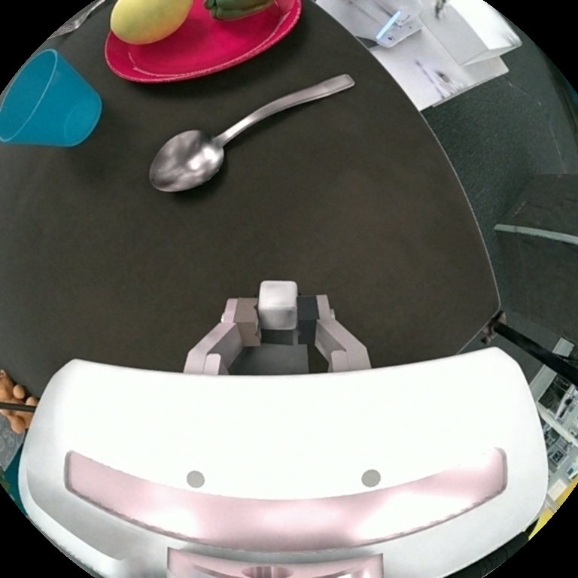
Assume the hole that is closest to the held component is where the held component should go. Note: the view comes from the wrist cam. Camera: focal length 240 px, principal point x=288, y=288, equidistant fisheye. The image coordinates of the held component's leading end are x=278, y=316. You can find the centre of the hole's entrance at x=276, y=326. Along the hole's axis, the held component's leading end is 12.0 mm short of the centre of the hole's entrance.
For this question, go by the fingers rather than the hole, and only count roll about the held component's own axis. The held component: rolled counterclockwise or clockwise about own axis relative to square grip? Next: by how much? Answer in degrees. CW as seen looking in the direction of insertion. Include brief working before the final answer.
Across its leading end, its midline runs from x=261, y=316 to x=295, y=316
Square in the fingers, that would run from x=261, y=316 to x=295, y=316
So it's rolled about 0°
Answer: 0°

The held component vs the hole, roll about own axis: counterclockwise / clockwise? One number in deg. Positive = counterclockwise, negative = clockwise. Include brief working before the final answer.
Across its leading end, its midline runs from x=261, y=316 to x=295, y=316
Matched to the hole, that would run from x=261, y=316 to x=295, y=316
So it's rolled about 0°
Answer: 0

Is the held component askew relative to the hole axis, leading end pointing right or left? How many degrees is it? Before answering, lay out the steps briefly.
Leading end at x=278, y=316
10 mm back along its center line: x=278, y=304
If it were straight, that would be at x=281, y=305
The difference has a component of 2.9 px left
At about 1.99 px/mm, that's 2.9 / 1.99 = 1.5 mm
Its rear end leans asin(1.5 / 10) = 9° that way, so its leading end points right
Answer: 9° right

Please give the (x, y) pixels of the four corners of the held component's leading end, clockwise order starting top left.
x=262, y=303, x=294, y=304, x=295, y=330, x=260, y=330

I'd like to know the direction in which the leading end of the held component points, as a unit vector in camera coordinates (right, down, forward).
[-0.04, 0.71, 0.71]

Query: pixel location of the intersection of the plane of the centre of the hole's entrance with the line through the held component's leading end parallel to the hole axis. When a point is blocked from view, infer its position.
x=275, y=328

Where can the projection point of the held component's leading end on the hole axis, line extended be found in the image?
x=279, y=314
